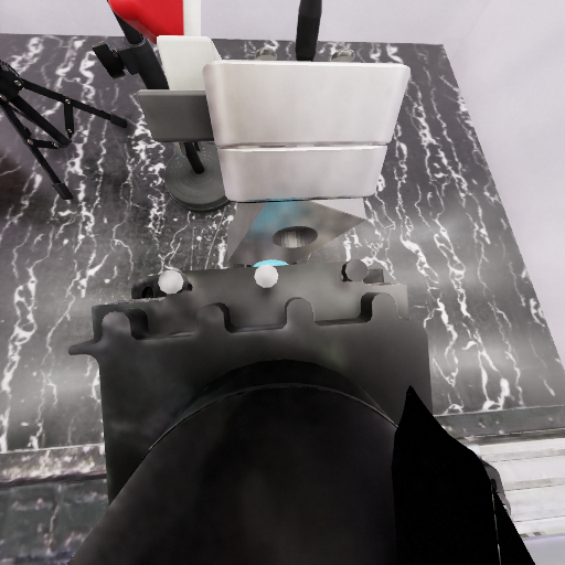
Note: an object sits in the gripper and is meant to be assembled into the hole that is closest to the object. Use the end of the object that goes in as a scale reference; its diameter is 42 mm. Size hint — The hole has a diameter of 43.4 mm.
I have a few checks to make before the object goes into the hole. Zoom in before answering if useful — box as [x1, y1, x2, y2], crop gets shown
[180, 170, 360, 350]
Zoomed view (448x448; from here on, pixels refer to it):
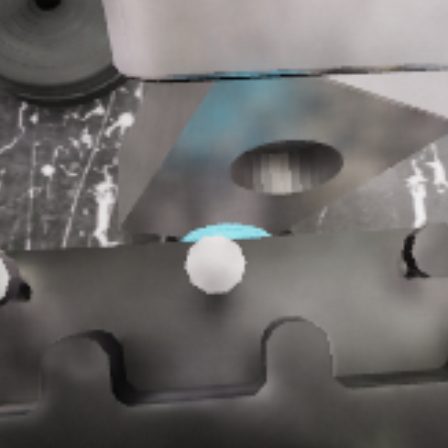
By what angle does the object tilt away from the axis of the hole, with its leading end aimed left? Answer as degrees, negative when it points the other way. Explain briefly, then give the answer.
Leading end at (226, 242)
10 mm back along its center line: (228, 267)
If it were straight, that would be at (228, 268)
The difference has a component of 0.3 px right
At about 2.73 px/mm, that's 0.3 / 2.73 = 0.1 mm
Its rear end leans asin(0.1 / 10) = 1° that way, so its leading end points left
So: 1
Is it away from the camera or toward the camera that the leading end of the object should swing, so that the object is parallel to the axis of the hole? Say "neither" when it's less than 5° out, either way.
Toward
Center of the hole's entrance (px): (285, 170)
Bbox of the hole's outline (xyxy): [229, 140, 343, 193]
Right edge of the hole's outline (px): (342, 166)
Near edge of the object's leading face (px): (221, 220)
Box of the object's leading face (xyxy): [180, 220, 272, 260]
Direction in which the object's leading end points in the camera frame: [-0.07, -0.94, 0.35]
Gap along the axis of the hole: 26.7 mm
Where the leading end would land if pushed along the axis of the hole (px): (223, 176)
